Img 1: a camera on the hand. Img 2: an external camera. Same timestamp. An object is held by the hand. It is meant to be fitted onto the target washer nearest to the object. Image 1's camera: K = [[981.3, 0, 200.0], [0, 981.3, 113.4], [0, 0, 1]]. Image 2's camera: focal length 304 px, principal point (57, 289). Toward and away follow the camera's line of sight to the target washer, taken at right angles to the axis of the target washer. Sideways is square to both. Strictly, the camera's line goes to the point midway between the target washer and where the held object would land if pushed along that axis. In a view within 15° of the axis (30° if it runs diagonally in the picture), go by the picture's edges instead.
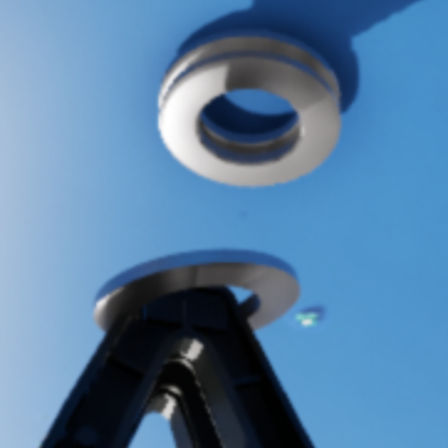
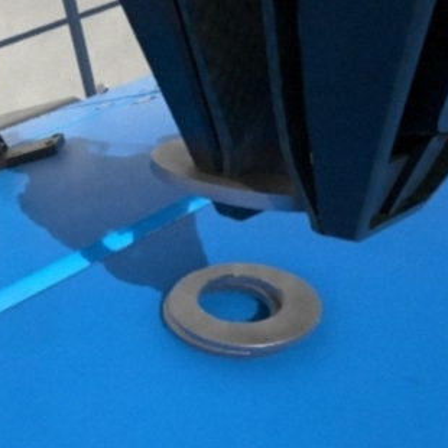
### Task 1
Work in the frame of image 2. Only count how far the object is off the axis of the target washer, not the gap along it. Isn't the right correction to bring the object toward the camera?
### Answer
No
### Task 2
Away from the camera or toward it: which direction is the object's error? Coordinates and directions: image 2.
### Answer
Toward the camera.
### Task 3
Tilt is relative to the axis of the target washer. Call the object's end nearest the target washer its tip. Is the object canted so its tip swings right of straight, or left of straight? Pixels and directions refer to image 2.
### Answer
Left
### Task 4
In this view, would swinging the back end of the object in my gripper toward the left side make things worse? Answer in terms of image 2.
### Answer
No
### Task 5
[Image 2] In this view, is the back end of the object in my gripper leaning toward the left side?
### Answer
No
